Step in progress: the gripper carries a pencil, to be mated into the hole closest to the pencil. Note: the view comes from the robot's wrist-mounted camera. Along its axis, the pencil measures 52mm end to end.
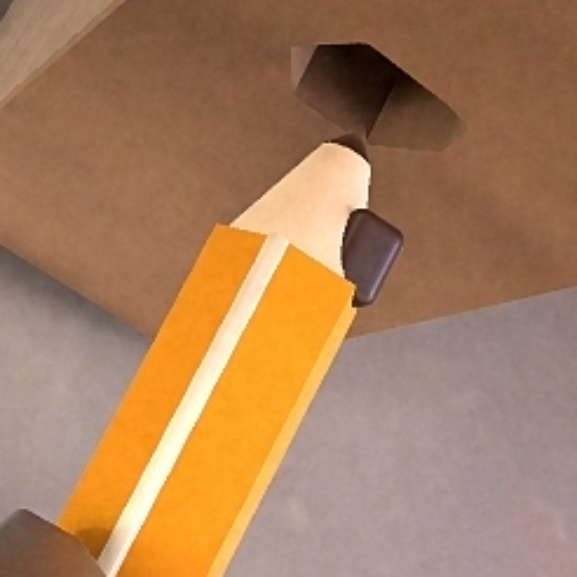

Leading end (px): (364, 121)
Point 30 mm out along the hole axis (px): (143, 553)
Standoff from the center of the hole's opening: 1.4 mm
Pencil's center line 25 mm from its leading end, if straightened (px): (175, 497)
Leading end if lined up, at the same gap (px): (362, 118)
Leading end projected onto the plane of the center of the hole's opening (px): (373, 102)
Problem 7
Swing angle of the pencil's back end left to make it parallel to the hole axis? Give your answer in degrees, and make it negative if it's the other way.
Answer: -0.8
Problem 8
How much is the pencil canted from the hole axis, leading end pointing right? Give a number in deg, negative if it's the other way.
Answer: 0.8
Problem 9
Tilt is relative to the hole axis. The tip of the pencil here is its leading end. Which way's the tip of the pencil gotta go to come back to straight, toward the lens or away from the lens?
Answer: Away
